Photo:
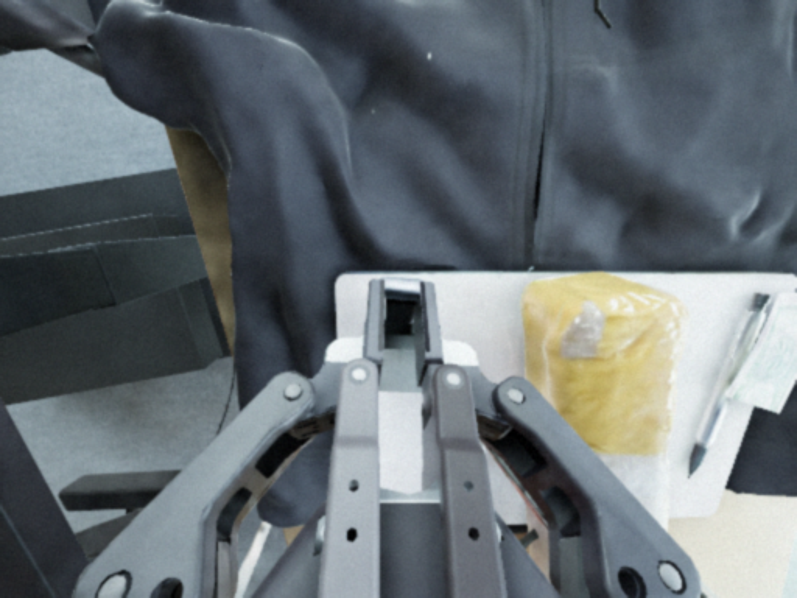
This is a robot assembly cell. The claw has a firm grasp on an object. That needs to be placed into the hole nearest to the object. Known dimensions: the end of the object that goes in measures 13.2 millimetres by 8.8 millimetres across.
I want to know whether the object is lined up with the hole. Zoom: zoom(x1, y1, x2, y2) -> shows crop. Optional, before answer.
zoom(310, 220, 470, 380)
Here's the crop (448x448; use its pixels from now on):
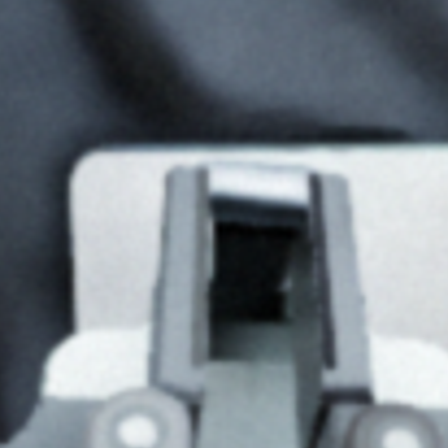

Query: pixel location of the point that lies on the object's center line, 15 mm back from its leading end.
x=256, y=218

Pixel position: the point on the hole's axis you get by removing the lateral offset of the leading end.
x=245, y=285

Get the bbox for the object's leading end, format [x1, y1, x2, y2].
[209, 244, 289, 293]

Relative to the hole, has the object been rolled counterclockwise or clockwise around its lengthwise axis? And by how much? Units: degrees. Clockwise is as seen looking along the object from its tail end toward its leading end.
2° clockwise

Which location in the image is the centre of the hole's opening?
x=244, y=300

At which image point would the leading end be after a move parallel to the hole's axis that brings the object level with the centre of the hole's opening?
x=249, y=283

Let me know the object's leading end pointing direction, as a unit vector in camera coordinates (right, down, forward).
[-0.05, 0.55, 0.83]

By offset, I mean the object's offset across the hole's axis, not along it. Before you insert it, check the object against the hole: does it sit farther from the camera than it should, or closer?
Farther

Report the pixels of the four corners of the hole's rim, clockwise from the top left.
x=201, y=279, x=286, y=283, x=290, y=323, x=199, y=318

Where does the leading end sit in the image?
x=250, y=268

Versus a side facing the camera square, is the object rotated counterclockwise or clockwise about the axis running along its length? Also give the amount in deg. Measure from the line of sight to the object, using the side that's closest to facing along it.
3° counterclockwise

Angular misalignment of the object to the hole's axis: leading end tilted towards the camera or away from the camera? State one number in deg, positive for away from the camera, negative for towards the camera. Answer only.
22
